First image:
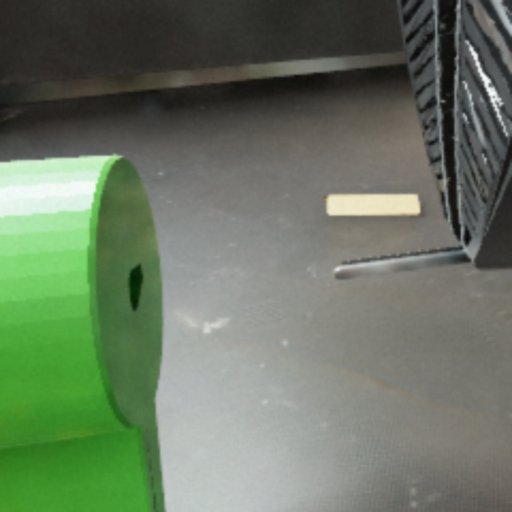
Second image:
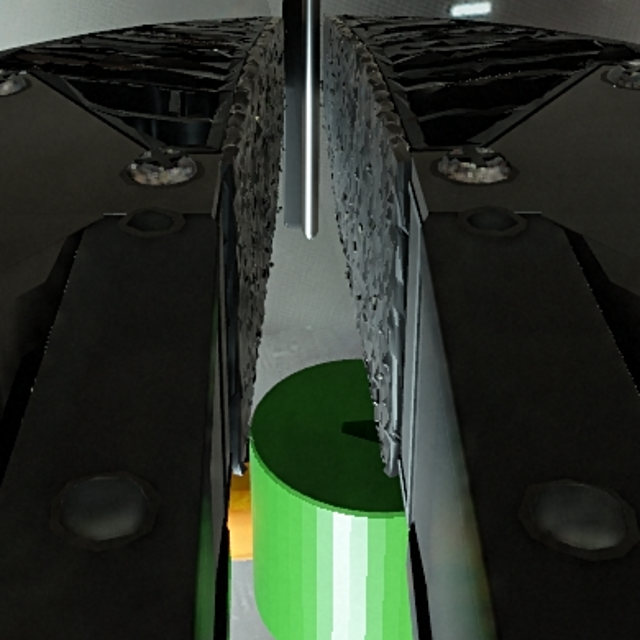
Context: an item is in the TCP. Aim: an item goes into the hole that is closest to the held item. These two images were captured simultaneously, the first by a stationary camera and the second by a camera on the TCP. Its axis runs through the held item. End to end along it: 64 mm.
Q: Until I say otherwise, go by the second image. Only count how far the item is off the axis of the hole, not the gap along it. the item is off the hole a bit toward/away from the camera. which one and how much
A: away, 7.2 mm

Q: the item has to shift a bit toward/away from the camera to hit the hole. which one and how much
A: toward, 7.2 mm

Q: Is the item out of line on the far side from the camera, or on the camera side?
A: On the far side from the camera, 7.2 mm.

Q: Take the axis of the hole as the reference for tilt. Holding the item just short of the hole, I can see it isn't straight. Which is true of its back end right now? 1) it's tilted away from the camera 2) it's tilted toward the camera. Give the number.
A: 2

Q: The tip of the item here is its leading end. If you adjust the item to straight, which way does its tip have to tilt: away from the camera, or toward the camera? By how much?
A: Toward the camera, 2.0 degrees

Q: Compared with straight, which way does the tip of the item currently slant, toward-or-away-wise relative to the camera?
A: Away from the camera

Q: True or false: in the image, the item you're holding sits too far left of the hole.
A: True
